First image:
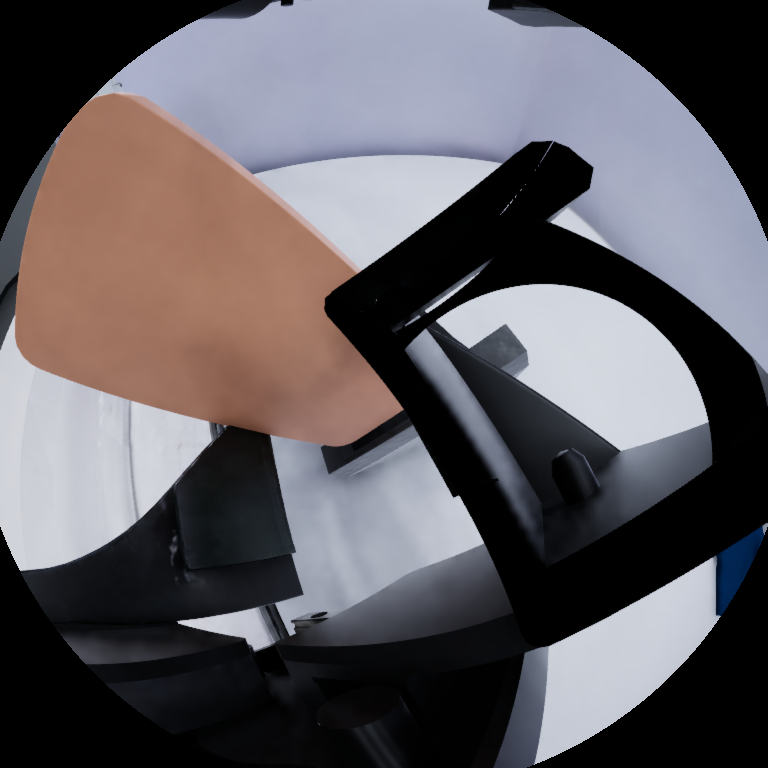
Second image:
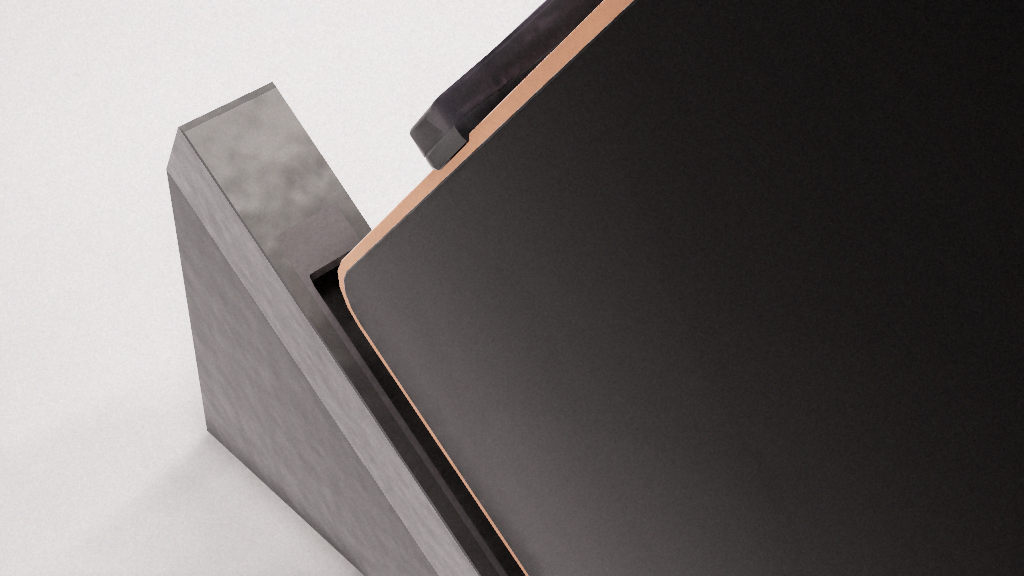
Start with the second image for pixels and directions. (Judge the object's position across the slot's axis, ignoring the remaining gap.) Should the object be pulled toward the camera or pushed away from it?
pushed
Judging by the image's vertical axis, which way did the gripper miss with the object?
Down
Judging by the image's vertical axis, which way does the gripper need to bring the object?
Up
